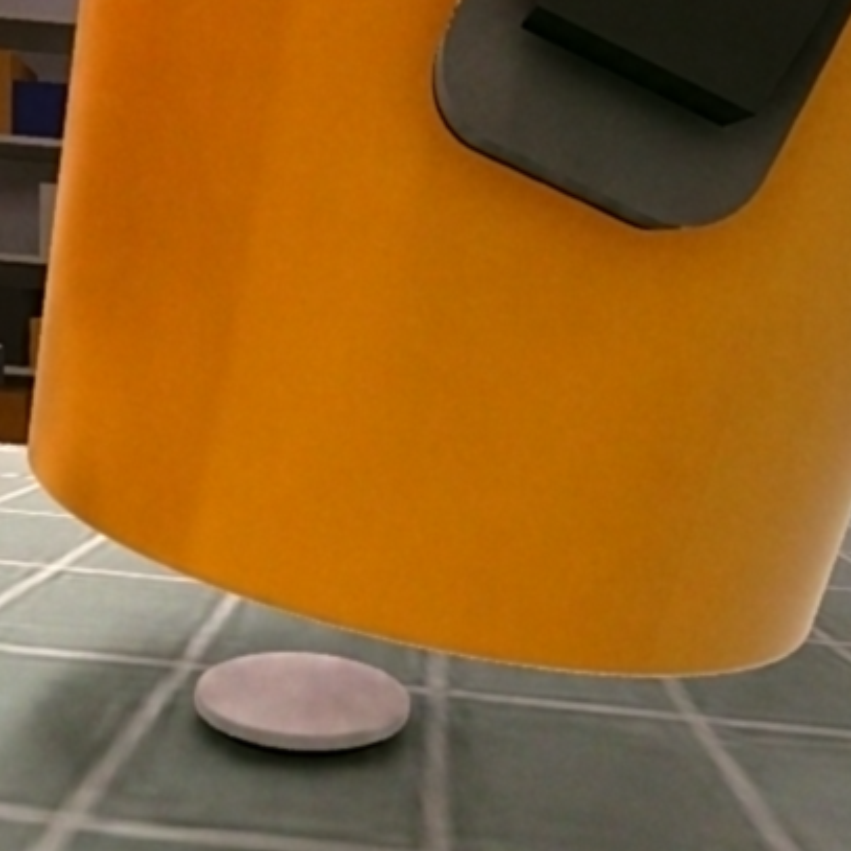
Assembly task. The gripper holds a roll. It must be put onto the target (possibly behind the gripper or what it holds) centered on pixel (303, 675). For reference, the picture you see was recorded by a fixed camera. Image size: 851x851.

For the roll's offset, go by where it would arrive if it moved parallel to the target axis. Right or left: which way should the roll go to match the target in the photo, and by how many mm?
Left, 12.6 mm
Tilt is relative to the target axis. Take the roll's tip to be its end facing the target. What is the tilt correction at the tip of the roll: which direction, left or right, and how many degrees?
Right, 7°
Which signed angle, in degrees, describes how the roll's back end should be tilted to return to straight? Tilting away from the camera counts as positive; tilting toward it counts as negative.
+3°
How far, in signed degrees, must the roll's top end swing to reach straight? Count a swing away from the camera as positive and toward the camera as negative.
+3°
